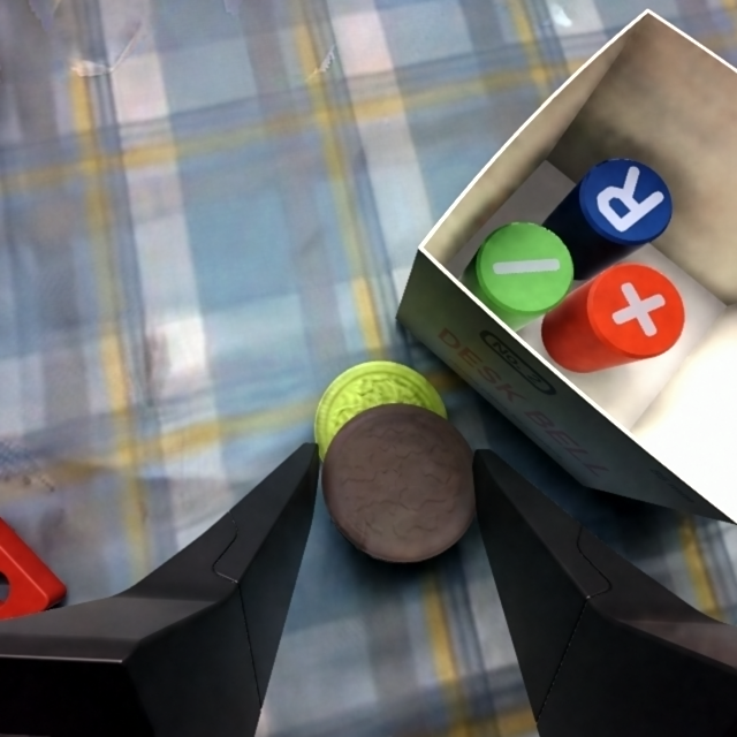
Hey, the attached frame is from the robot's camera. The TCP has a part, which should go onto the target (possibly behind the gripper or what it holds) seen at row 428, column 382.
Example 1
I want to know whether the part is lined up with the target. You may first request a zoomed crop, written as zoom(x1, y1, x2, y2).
zoom(140, 230, 570, 660)
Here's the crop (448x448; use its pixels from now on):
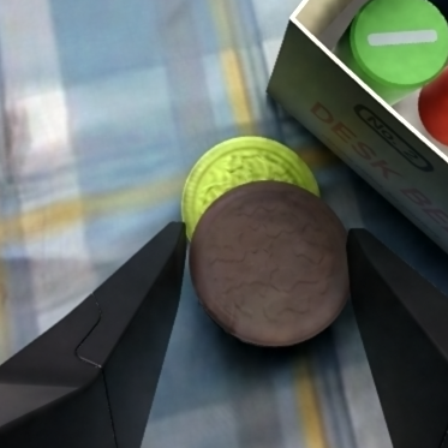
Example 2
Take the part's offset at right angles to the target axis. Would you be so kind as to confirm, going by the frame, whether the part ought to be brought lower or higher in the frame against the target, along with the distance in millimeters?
Higher, 15.2 mm
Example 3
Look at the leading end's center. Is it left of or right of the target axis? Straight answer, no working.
right
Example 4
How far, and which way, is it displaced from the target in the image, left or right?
4.1 mm right
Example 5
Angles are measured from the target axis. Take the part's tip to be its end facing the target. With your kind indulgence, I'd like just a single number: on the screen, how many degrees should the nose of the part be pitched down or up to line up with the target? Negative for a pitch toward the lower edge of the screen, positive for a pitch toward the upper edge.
+22°
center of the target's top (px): (252, 206)
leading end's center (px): (269, 260)
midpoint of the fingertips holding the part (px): (262, 240)
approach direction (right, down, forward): [-0.02, 0.15, 0.99]
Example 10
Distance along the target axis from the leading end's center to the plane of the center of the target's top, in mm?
Can't tell exactly from nearly end-on: roughly 3 to 17 mm. A look from the side would settle it.
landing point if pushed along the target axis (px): (266, 255)
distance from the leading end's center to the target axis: 15.7 mm
